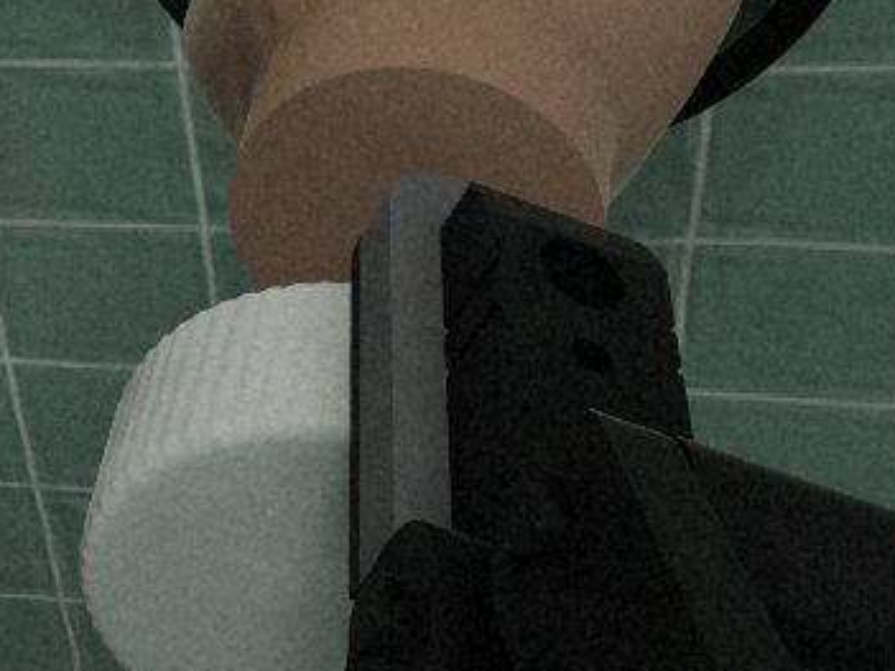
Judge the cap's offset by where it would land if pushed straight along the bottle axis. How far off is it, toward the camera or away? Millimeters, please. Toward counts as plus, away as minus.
-2.1 mm
